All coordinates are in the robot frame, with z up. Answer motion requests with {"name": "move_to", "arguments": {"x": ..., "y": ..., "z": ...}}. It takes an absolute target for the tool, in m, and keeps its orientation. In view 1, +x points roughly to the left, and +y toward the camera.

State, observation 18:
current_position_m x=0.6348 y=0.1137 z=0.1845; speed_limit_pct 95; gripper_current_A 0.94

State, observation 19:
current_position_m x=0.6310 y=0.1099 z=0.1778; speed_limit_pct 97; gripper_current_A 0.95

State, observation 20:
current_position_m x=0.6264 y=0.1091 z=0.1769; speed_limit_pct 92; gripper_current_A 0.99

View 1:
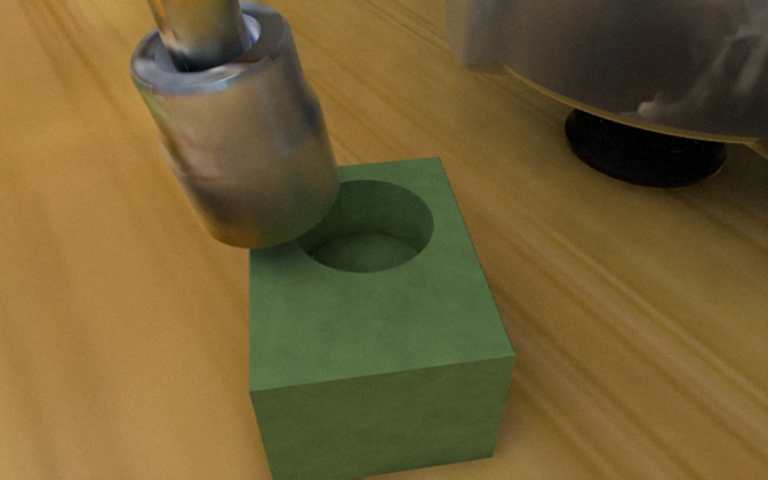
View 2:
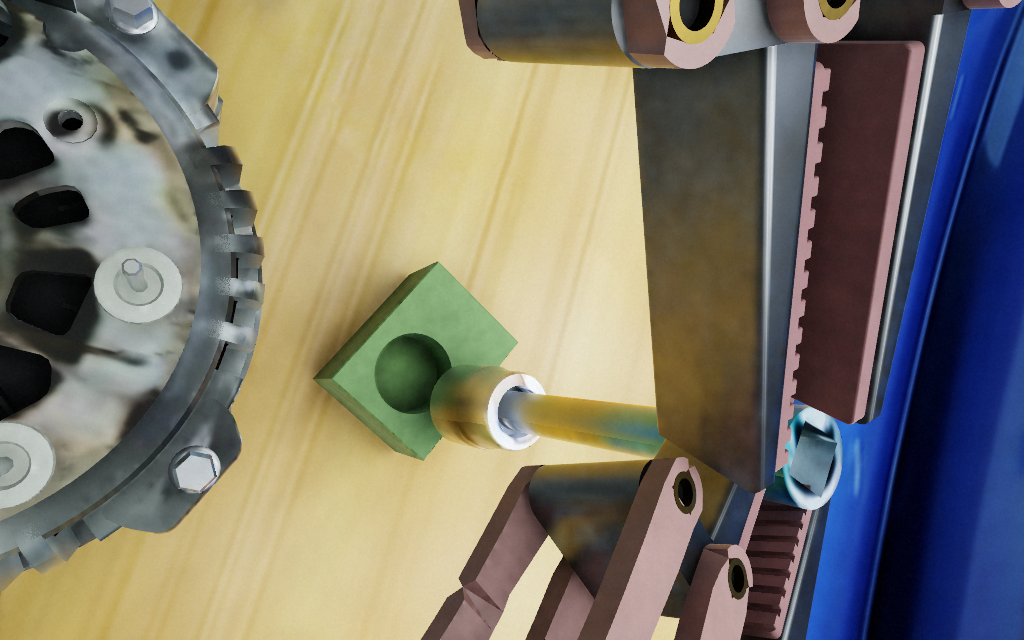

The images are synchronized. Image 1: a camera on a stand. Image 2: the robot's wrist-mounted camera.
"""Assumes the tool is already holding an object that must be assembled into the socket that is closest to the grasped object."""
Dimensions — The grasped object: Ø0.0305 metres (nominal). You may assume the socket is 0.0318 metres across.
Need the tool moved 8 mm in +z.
{"name": "move_to", "arguments": {"x": 0.6264, "y": 0.1091, "z": 0.1849}}
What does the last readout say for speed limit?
92%
